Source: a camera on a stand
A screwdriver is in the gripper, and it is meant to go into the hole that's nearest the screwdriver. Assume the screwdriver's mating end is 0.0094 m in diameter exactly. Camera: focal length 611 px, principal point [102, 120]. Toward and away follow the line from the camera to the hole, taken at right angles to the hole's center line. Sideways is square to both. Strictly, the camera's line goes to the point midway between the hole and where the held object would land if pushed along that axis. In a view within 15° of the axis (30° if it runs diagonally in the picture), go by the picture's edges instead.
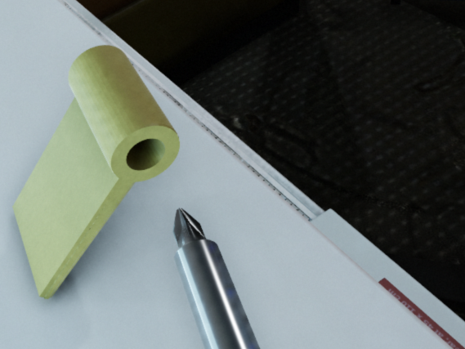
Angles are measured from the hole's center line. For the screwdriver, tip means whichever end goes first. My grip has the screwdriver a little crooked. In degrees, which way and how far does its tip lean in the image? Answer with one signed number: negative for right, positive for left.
-8°
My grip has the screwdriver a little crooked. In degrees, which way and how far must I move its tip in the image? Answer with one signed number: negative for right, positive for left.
8°
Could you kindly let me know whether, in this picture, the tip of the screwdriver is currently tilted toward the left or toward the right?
The tip is tilted toward the right.
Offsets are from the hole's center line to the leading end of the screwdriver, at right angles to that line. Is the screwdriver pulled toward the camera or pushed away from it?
pulled
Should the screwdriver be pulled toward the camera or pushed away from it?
pushed
